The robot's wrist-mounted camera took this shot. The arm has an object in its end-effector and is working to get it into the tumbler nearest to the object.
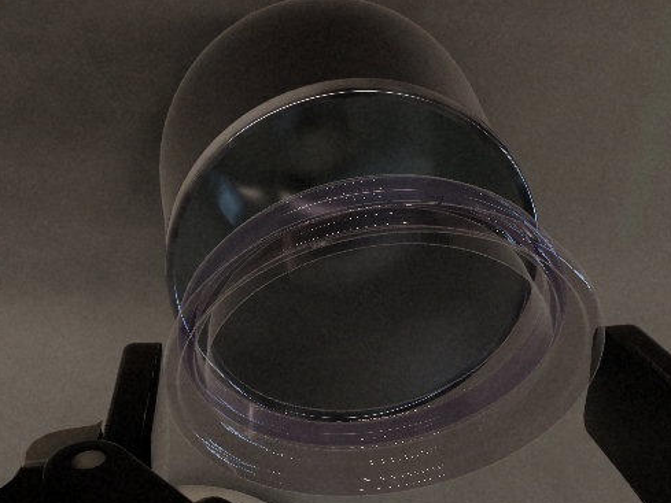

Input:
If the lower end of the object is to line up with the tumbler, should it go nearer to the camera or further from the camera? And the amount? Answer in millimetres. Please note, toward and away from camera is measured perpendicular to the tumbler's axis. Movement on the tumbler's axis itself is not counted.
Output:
0 mm
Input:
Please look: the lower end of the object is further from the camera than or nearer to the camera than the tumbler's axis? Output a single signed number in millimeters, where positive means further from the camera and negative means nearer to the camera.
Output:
0
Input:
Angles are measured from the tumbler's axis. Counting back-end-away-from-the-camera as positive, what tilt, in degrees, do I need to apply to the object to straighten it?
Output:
-18 degrees
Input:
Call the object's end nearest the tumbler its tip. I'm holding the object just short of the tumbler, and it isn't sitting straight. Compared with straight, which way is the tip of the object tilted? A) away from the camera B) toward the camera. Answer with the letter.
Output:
B
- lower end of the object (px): (364, 314)
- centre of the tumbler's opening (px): (349, 272)
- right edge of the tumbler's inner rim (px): (529, 220)
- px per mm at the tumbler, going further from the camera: 4.2
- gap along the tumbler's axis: 18 mm
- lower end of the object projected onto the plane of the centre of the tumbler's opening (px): (351, 273)
